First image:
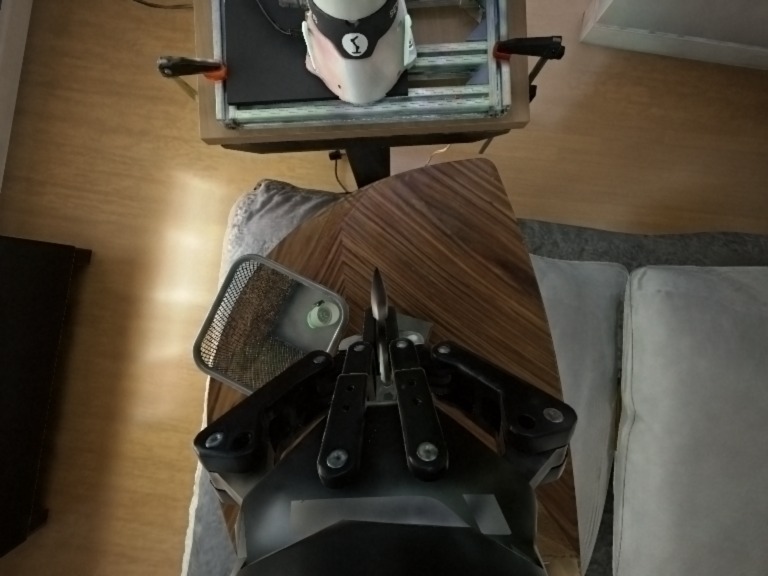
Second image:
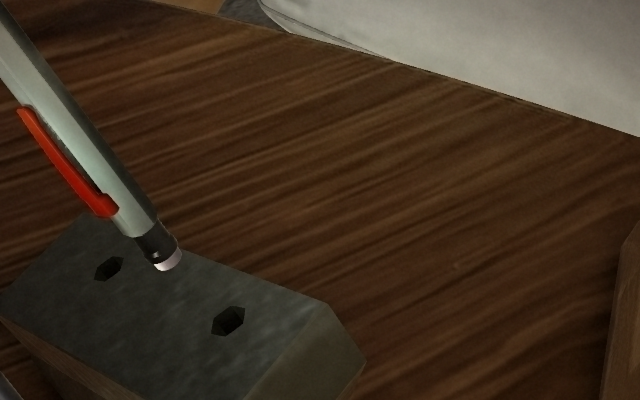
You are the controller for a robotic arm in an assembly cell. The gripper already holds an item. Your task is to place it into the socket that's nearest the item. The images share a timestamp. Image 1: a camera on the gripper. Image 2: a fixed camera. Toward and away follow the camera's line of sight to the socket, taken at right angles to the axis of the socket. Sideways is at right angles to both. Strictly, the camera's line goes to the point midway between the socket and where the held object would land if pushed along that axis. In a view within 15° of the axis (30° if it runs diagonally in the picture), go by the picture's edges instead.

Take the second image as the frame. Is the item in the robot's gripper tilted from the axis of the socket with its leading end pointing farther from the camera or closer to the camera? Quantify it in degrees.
0°
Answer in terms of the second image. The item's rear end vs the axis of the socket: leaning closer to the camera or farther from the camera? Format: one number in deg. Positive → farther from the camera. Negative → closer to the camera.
0
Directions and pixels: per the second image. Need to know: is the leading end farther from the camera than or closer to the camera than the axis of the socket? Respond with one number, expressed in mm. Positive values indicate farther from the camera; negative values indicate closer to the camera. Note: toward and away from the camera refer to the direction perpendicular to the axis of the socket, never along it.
2.2
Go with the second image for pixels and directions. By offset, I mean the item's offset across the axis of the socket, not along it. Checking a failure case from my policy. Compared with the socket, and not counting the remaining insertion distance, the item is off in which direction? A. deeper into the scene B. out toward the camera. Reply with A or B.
A
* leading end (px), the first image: [387, 384]
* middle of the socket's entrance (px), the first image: [388, 397]
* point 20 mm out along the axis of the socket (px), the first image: [387, 388]
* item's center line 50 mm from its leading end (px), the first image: [384, 354]
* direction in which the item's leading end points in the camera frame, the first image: [0.05, 0.65, 0.76]
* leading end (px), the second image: [170, 261]
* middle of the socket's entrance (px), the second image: [228, 320]
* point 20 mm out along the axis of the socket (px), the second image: [182, 262]
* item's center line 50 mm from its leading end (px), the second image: [37, 87]
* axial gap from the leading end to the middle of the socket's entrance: 20.9 mm
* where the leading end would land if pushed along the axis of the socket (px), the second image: [217, 322]
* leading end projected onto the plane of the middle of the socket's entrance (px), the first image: [388, 394]
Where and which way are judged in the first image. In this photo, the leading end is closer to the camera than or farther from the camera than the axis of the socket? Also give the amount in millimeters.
farther, 3.0 mm
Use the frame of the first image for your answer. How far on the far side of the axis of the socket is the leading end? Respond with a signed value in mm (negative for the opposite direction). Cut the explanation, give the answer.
3.0
